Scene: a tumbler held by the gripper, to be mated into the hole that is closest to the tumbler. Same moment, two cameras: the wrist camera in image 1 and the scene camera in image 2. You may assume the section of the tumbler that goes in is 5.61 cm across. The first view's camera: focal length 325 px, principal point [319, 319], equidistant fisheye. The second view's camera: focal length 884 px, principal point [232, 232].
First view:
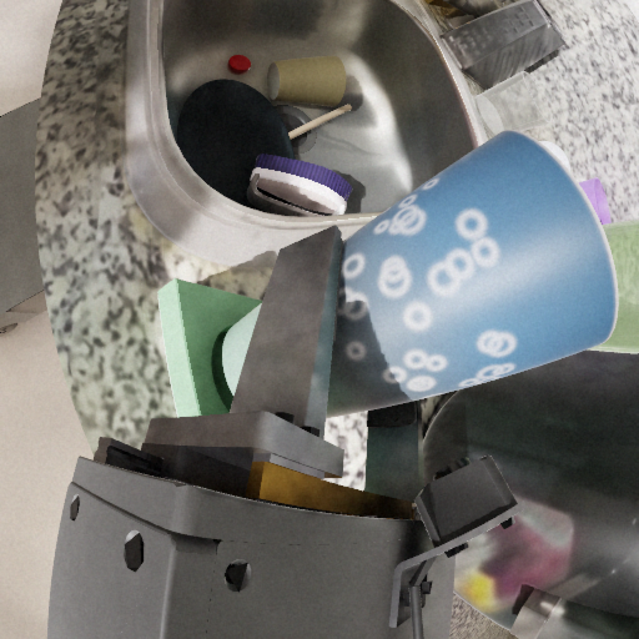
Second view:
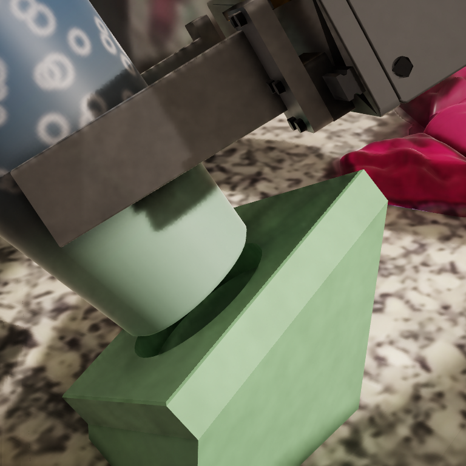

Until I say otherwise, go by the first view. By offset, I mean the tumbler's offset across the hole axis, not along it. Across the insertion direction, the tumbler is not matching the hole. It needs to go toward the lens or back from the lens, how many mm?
Back from the lens, 3 mm.
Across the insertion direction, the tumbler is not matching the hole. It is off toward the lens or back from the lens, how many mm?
Toward the lens, 3 mm.
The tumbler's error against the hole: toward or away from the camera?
Toward
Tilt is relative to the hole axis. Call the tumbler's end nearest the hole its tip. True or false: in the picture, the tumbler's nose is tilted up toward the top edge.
False
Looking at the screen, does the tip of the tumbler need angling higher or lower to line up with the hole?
Higher
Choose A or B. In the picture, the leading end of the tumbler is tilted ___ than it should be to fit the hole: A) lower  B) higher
A
